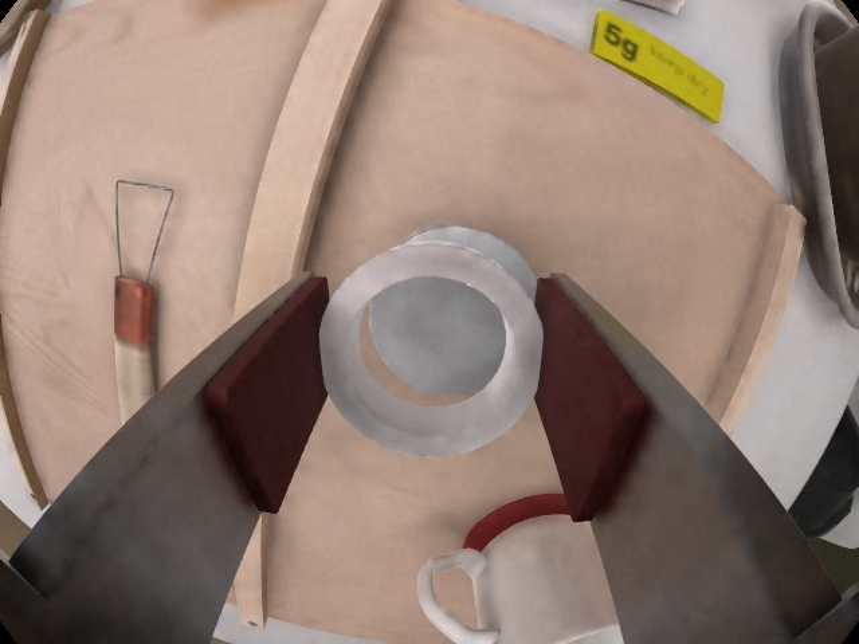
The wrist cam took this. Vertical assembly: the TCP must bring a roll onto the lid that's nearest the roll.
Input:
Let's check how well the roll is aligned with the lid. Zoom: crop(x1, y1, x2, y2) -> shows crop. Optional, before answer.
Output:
crop(180, 140, 590, 550)
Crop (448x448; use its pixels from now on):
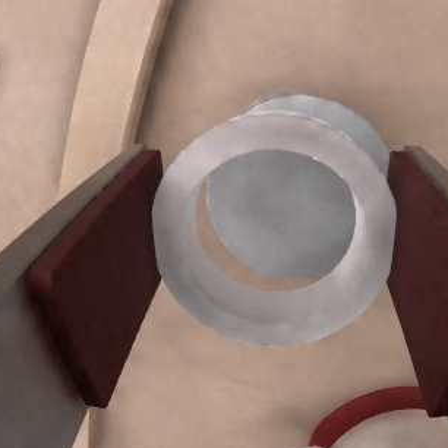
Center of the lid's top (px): (303,195)
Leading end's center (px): (275,220)
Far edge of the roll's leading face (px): (303,309)
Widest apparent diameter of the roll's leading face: 213 px
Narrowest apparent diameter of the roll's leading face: 202 px
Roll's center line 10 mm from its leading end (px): (273,238)
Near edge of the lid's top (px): (275,100)
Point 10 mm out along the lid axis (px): (309,207)
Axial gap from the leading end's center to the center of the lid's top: 17.6 mm
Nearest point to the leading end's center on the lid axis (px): (313,218)
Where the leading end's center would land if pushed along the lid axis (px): (271,196)
